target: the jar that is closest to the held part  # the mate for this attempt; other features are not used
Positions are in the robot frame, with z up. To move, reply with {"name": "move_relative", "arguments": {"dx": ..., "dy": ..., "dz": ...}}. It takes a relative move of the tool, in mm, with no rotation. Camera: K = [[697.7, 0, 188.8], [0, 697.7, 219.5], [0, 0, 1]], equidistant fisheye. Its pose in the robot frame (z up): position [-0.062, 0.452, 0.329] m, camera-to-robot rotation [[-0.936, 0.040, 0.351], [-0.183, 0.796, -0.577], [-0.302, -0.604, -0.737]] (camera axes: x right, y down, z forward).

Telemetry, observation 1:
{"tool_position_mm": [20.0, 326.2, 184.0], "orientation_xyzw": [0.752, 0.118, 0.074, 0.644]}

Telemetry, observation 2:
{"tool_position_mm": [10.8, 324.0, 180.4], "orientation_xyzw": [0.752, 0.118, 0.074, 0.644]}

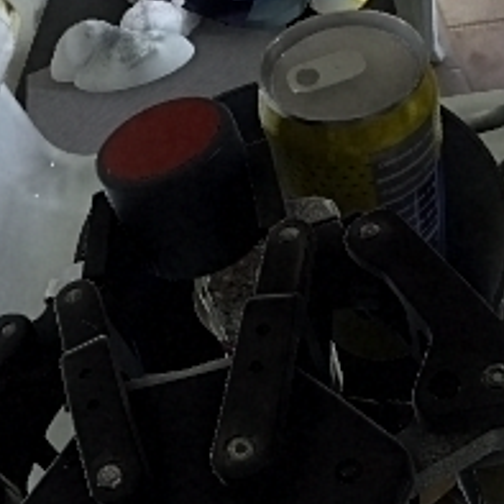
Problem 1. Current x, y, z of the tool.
[10.8, 324.0, 180.4]

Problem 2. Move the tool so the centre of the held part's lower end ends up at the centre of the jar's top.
{"name": "move_relative", "arguments": {"dx": -6.1, "dy": -1.1, "dz": -24.1}}

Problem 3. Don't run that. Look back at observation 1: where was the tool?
[20.0, 326.2, 184.0]
